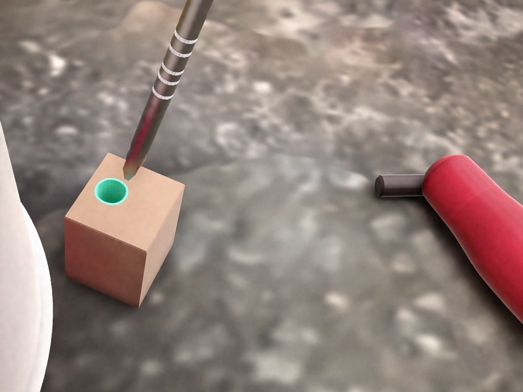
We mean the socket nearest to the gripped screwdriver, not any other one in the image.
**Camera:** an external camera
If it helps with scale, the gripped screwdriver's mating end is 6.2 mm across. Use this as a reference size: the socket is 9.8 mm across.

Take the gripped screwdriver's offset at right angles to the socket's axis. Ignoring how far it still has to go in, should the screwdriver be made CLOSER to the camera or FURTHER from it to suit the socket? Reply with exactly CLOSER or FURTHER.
FURTHER
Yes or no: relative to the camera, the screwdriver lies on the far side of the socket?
No
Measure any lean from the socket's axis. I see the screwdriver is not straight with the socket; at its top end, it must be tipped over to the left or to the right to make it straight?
It must be tipped to the left.
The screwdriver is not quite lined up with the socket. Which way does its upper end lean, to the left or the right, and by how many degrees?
To the right, 10°
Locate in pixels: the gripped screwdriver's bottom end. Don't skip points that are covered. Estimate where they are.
x=126, y=179
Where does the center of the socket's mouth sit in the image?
x=111, y=191
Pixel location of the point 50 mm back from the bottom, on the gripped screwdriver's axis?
x=168, y=76
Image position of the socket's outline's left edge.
x=96, y=190
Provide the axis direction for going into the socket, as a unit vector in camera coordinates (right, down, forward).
[-0.21, 0.58, 0.79]
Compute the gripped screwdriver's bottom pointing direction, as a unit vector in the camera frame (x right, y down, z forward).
[-0.38, 0.56, 0.74]
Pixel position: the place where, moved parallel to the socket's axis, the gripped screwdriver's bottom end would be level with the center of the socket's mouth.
x=125, y=195
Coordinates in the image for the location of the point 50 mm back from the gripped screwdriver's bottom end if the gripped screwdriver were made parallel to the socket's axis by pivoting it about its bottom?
x=136, y=71
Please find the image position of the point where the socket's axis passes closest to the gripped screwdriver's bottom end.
x=112, y=174
